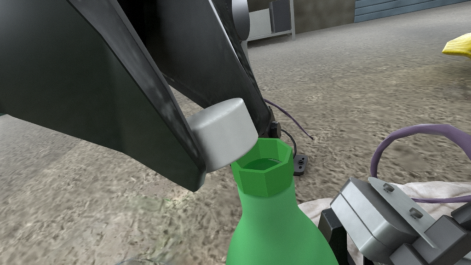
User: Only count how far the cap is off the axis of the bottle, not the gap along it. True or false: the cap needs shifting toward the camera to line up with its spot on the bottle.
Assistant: False
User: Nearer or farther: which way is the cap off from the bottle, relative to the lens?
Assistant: Nearer
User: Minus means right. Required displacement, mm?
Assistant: -14 mm
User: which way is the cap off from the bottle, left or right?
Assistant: left
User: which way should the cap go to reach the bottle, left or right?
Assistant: right
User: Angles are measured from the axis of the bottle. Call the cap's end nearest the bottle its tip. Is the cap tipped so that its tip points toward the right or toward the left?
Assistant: Its tip points toward the right.
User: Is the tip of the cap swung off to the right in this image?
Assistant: Yes.
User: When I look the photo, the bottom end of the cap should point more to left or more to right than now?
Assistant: left
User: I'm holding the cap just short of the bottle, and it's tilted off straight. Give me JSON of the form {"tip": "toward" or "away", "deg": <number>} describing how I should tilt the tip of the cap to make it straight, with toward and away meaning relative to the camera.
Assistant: {"tip": "away", "deg": 10}
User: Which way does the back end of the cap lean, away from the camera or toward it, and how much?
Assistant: Away from the camera, 10 degrees.
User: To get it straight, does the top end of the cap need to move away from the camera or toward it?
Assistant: Toward
